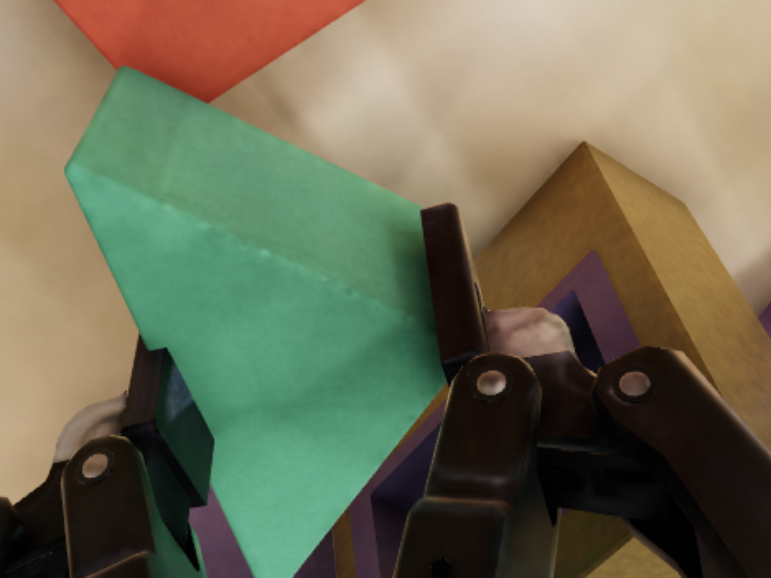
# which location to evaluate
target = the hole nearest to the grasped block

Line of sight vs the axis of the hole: 55°
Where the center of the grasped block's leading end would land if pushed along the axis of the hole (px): (506, 475)

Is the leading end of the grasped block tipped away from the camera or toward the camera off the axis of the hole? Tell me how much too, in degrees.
Toward, 10°

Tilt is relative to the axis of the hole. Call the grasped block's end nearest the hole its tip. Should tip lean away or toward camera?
away
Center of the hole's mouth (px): (482, 465)
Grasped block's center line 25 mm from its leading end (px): (251, 365)
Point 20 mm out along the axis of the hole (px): (408, 434)
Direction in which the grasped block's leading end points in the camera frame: [0.87, 0.43, 0.23]
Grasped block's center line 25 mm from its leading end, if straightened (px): (257, 368)
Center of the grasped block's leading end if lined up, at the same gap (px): (346, 407)
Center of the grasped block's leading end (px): (367, 415)

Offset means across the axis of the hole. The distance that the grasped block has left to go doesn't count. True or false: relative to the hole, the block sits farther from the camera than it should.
False

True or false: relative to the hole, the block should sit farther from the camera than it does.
True
